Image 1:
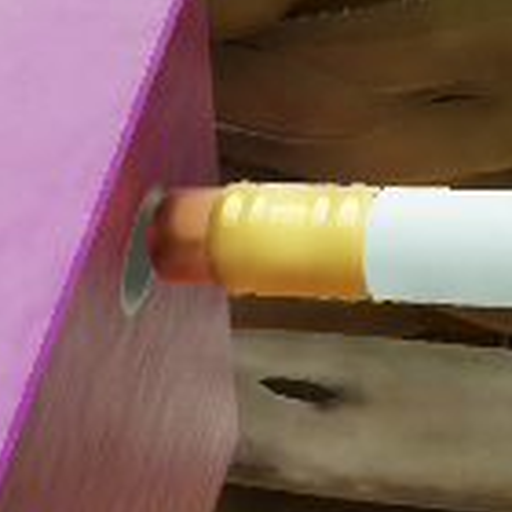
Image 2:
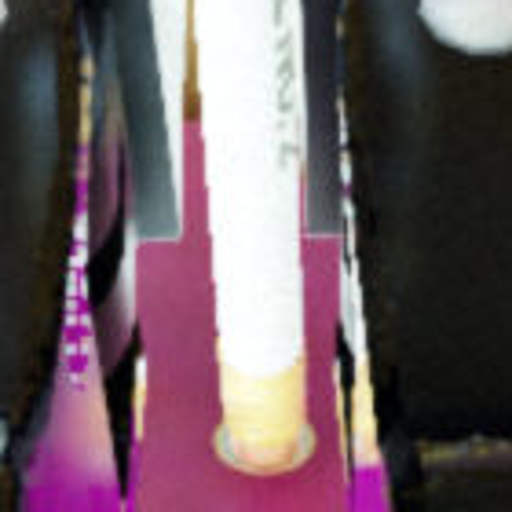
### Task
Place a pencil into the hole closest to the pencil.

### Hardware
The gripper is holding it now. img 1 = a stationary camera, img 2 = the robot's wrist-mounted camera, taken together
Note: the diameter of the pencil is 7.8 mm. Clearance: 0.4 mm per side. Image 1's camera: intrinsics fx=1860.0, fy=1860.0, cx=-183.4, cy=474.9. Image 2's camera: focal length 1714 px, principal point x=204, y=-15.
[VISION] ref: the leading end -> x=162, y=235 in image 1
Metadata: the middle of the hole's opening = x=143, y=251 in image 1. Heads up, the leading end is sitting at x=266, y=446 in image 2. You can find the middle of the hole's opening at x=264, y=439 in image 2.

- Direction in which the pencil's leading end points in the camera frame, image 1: [-0.81, -0.11, 0.57]
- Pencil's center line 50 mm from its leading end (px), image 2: x=247, y=65
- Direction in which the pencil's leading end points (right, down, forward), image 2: [0.05, 0.76, 0.65]
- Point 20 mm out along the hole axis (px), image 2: x=259, y=268
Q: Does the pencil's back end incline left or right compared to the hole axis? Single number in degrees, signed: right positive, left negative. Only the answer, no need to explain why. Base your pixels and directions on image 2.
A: -1
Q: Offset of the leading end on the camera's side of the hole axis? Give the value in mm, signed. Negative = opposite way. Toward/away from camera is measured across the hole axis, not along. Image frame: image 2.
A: 3
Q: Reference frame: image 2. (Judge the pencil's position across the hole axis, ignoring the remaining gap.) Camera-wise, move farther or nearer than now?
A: Farther
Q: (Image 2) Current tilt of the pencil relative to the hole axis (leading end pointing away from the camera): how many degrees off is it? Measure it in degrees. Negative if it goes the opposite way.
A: 15
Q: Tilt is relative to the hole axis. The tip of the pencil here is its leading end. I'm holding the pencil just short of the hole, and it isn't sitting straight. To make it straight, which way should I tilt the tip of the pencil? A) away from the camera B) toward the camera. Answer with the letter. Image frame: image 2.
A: B
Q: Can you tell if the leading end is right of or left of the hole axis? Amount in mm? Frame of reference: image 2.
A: 0 mm
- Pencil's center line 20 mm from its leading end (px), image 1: x=442, y=246
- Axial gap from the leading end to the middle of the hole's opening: 2 mm
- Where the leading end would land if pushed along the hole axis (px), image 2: x=266, y=460
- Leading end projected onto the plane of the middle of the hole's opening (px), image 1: x=139, y=230
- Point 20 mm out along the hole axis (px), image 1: x=420, y=308
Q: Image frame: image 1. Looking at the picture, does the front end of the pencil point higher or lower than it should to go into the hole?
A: lower
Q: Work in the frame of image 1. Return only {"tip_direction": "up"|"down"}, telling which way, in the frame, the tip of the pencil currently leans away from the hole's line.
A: {"tip_direction": "down"}
